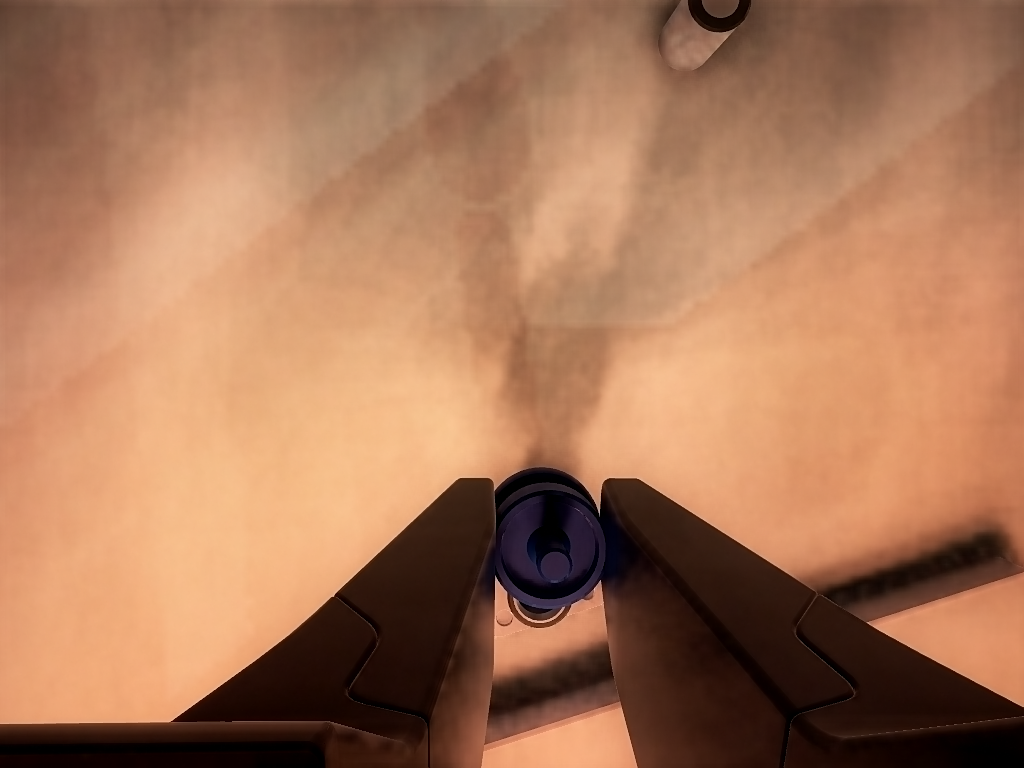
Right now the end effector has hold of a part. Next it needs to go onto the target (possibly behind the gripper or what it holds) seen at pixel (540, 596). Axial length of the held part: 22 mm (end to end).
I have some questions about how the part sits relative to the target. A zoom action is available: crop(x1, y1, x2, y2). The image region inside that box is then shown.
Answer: crop(380, 320, 740, 680)
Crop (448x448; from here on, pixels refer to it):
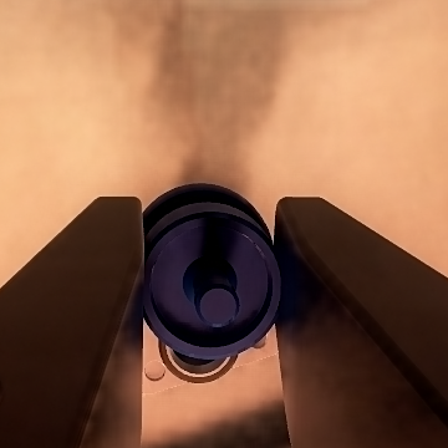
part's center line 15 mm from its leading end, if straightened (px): [212, 291]
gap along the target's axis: 0.7 mm
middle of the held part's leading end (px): [199, 253]
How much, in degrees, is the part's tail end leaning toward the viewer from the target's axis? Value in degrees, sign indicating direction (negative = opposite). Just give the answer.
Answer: 1
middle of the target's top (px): [199, 344]
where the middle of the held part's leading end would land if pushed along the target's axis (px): [199, 252]
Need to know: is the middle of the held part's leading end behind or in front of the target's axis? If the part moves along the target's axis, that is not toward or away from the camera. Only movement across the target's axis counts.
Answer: in front
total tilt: 1°
